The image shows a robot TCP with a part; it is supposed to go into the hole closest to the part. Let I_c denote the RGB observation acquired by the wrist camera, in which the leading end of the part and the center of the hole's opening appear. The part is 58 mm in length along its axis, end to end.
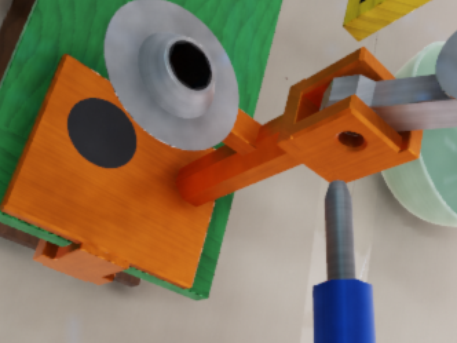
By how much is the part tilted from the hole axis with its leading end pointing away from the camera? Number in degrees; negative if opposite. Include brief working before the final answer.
If it were straight, the part would be seen about 61° from end-on
It's seen about 60° from end-on
Its back end leans 61 - 60 = 1° nearer to the camera, so its leading end points further from the camera
So: +1
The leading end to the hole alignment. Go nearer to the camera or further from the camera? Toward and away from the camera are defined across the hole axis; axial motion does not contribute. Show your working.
Leading end at (337, 183), hole at (350, 141)
Gap along the axis ≈ 16.5 mm
Pushed straight in, it lands at (350, 120)
Its miss has a component of 20.9 px nearer to the camera
Scale that way ≈ 2.55 px/mm
Offset = 20.9 / 2.55 = 8.2 mm
So: further
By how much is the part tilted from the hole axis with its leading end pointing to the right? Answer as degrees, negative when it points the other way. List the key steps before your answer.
Leading end at (337, 183)
30 mm back along its center line: (342, 314)
If it were straight, that would be at (311, 312)
The difference has a component of 31.3 px to the right
At about 4.94 px/mm, that's 31.3 / 4.94 = 6.3 mm
Its back end leans asin(6.3 / 30) = 12° that way, so its leading end points to the left
So: -12
